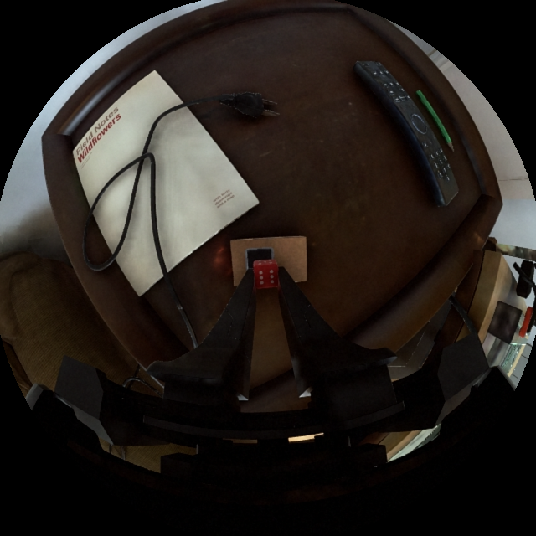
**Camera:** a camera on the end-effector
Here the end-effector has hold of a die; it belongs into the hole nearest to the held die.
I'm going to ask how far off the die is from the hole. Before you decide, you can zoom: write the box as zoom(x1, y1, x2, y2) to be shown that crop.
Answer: zoom(200, 230, 300, 330)
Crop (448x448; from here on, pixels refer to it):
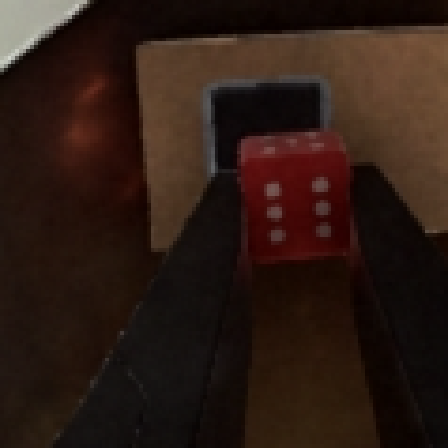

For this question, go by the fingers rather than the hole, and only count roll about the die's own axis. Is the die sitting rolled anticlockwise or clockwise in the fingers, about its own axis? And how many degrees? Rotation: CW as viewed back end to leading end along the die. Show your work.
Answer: Across its leading end, its midline runs from (243, 184) to (342, 174)
Square in the fingers, that would run from (243, 182) to (342, 175)
So it's rolled about 2° anticlockwise
Final answer: anticlockwise, 2°

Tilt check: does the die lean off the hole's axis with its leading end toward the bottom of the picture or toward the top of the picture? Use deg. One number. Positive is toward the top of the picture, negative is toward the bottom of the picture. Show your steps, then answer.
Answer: Leading end at (292, 179)
10 mm back along its center line: (296, 200)
If it were straight, that would be at (296, 194)
The difference has a component of 6.1 px toward the bottom of the picture
At about 7.49 px/mm, that's 6.1 / 7.49 = 0.8 mm
Its back end leans asin(0.8 / 10) = 5° that way, so its leading end points toward the top of the picture
Final answer: 5

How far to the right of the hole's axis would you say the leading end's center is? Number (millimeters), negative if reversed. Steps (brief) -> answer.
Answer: Leading end at (292, 179), hole at (269, 142)
Gap along the axis ≈ 1.7 mm
Pushed straight in, it lands at (292, 176)
Its miss has a component of 23.1 px to the right
Scale that way ≈ 7.01 px/mm
Offset = 23.1 / 7.01 = 3.3 mm
Final answer: 3.3

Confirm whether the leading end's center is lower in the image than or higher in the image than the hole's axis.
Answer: lower

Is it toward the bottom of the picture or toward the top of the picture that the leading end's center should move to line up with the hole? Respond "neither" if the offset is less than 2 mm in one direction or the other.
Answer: up
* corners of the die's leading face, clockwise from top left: (238, 135), (338, 126), (345, 221), (248, 230)
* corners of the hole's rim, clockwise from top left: (206, 87), (324, 80), (329, 196), (214, 203)
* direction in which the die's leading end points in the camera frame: [-0.07, -0.27, 0.96]
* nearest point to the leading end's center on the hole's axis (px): (269, 144)
